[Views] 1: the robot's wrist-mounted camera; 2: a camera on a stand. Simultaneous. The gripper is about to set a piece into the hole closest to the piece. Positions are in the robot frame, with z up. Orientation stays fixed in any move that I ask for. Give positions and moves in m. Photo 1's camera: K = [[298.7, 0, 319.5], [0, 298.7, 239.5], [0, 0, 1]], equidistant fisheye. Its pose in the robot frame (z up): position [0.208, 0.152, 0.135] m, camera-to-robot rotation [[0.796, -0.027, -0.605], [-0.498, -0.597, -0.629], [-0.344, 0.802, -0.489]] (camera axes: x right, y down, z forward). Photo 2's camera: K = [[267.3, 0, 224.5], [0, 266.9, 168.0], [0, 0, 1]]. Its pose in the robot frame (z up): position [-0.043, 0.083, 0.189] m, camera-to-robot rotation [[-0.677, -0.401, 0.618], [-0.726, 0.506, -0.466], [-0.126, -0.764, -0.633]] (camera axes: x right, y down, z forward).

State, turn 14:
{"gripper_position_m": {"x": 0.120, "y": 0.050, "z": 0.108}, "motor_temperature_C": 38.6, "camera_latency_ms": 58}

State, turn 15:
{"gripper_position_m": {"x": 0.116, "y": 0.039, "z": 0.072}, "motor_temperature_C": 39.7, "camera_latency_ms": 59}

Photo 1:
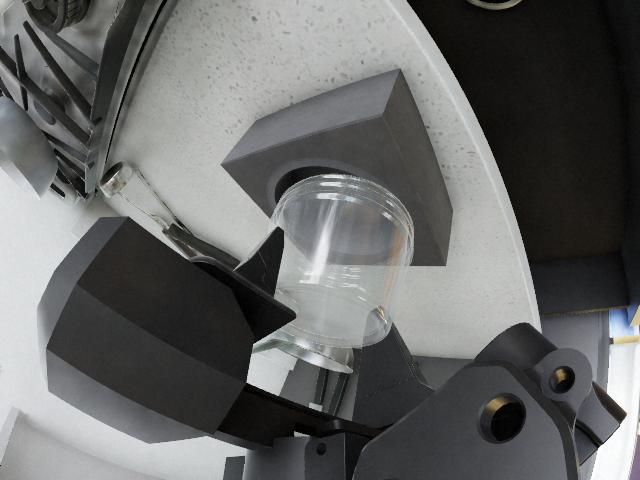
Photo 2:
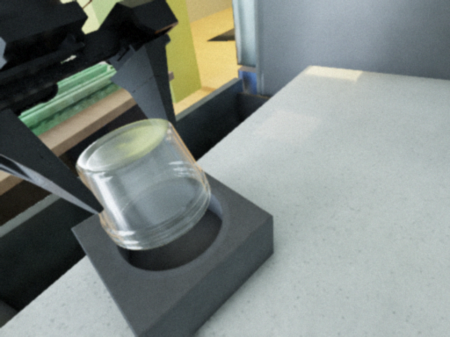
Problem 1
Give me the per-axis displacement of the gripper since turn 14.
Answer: {"x": -0.004, "y": -0.011, "z": -0.036}
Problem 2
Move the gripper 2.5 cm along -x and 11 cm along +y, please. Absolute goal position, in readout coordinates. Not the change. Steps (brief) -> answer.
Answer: Now at {"x": 0.116, "y": 0.039, "z": 0.072}
Move by {"x": -0.025, "y": 0.110, "z": 0.000}
x: 0.116 - 0.025 = 0.091
y: 0.039 + 0.110 = 0.149
z: 0.072 + 0.000 = 0.072
Answer: {"x": 0.091, "y": 0.149, "z": 0.072}
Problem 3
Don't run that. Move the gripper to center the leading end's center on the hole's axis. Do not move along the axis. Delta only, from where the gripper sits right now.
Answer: {"x": -0.009, "y": 0.001, "z": 0.000}
